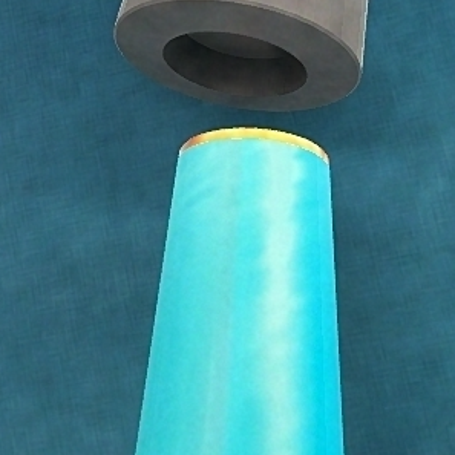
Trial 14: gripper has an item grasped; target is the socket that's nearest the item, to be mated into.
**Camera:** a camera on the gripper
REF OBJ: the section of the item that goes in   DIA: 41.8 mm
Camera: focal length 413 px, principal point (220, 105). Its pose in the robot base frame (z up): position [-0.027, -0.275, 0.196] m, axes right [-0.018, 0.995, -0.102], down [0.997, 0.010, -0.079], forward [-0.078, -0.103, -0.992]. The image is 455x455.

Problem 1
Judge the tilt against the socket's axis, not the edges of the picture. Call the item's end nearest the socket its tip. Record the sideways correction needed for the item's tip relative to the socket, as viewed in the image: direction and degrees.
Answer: Right, 6°
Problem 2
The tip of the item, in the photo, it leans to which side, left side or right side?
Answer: left
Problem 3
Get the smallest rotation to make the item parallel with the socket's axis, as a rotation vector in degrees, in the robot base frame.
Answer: [3, 10, -6]
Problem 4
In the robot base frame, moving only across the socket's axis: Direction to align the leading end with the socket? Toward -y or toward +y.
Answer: -y
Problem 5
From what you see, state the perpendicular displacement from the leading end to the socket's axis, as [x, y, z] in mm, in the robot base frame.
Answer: [-0.7, -10.7, -3.3]
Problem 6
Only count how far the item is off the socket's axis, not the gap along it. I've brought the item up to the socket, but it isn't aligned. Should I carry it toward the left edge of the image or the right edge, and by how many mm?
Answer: The left edge, 10 mm
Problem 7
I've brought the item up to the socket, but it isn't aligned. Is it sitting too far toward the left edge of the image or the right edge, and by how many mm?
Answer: The right edge, 10 mm
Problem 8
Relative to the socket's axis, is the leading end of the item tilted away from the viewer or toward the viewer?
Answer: away
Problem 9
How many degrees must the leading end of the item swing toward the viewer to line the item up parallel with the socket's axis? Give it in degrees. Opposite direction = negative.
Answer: 11
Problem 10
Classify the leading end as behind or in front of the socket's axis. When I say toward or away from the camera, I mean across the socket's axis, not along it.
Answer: in front
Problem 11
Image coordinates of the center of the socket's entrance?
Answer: (233, 69)
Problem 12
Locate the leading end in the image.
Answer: (252, 160)
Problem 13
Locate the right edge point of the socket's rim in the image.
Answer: (305, 81)
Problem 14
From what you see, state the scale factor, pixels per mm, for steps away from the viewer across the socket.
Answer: 1.3
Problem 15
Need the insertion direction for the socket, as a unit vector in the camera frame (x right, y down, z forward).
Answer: [0.19, -0.93, 0.32]
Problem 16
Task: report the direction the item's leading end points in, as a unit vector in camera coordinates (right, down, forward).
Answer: [0.08, -0.86, 0.49]
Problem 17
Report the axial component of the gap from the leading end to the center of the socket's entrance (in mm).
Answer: 28
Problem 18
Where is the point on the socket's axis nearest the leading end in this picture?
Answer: (216, 156)
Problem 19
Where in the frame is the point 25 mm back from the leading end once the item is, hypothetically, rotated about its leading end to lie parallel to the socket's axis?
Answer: (237, 252)
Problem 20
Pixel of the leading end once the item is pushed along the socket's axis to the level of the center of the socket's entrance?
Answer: (267, 69)
